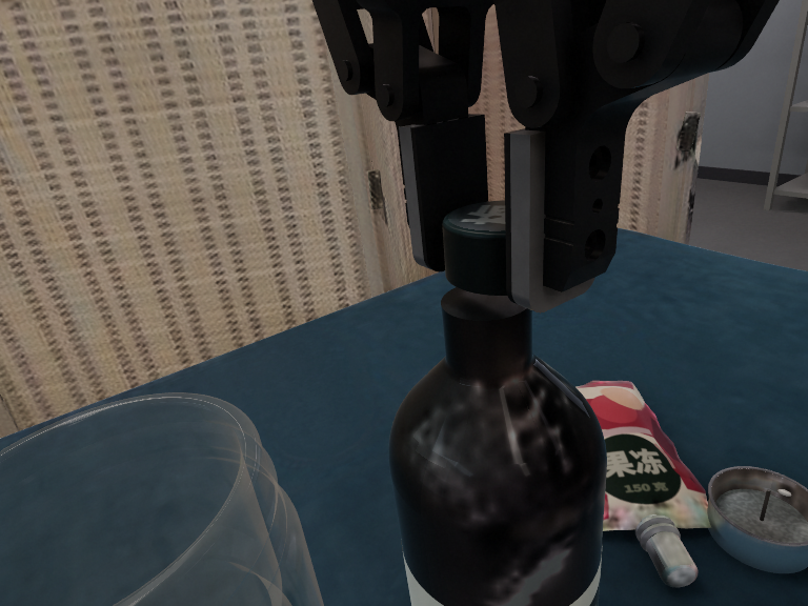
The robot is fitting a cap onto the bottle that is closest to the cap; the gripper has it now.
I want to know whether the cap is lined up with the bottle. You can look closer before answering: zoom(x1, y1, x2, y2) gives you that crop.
zoom(360, 160, 590, 390)
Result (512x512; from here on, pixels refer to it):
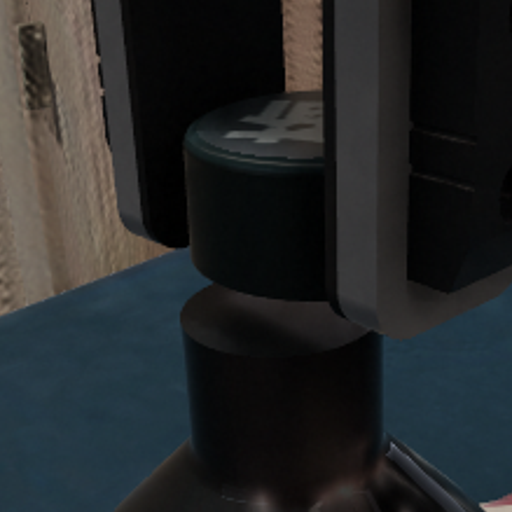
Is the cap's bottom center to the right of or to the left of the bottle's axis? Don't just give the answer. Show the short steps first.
Bottom at (321, 249), bottle at (279, 310)
Gap along the axis ≈ 8.6 mm
Pushed straight on, it lands at (323, 316)
Its miss has a component of 43.5 px to the right
Scale that way ≈ 8.57 px/mm
Offset = 43.5 / 8.57 = 5.1 mm
Answer: Right
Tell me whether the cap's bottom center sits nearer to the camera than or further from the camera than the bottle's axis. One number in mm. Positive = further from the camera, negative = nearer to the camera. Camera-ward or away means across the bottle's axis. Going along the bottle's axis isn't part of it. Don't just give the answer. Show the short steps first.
Bottom at (321, 249), bottle at (279, 310)
Gap along the axis ≈ 8.6 mm
Pushed straight on, it lands at (323, 316)
Its miss has a component of 8.8 px nearer to the camera
Scale that way ≈ 3.71 px/mm
Offset = 8.8 / 3.71 = 2.4 mm
Answer: -2.4
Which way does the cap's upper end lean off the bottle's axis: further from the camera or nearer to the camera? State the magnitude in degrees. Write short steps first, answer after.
Bottom at (321, 249)
10 mm back along its center line: (319, 164)
If it were straight, that would be at (318, 165)
The difference has a component of 0.6 px further from the camera
At about 2.96 px/mm, that's 0.6 / 2.96 = 0.2 mm
Its upper end leans asin(0.2 / 10) = 1° that way, so its bottom points nearer to the camera
Answer: Further, 1 degree
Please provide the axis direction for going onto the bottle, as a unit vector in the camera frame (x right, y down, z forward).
[0.12, 0.90, 0.43]
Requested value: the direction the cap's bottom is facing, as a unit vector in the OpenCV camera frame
[0.09, 0.90, 0.42]
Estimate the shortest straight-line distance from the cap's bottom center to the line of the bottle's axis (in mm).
5.6 mm
